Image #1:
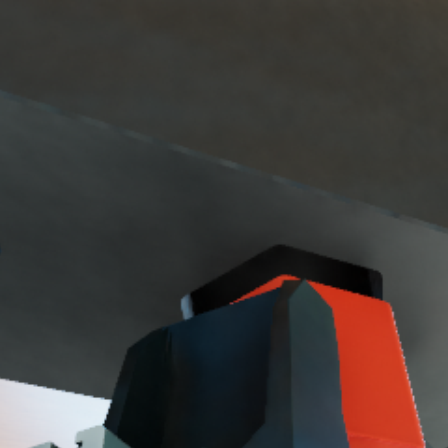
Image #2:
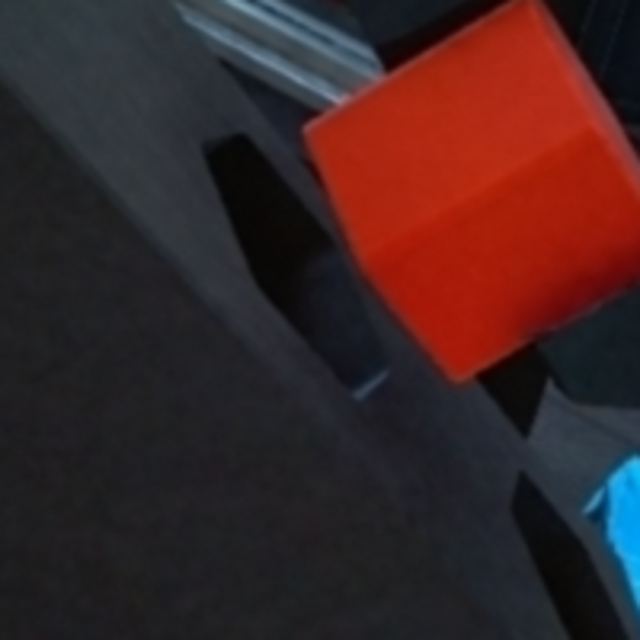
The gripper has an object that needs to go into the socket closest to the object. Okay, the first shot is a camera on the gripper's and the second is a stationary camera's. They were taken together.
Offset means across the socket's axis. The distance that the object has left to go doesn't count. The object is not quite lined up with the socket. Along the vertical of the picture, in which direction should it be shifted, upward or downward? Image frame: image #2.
Upward
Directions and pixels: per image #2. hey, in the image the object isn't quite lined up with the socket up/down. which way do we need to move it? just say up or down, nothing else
up
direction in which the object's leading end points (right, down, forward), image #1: [-0.14, -0.75, 0.65]
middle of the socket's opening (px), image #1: (287, 325)
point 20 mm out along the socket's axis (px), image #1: (302, 426)
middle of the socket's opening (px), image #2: (299, 260)
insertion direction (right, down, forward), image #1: [-0.13, -0.76, 0.64]
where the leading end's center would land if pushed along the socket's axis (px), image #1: (285, 306)
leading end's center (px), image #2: (393, 245)
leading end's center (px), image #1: (292, 356)
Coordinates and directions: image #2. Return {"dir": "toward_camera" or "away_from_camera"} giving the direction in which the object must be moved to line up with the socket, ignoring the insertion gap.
{"dir": "away_from_camera"}
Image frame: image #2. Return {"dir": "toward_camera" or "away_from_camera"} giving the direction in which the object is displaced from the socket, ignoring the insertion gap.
{"dir": "toward_camera"}
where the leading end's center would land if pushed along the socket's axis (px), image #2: (313, 293)
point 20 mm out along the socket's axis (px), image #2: (456, 165)
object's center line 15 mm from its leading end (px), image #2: (513, 174)
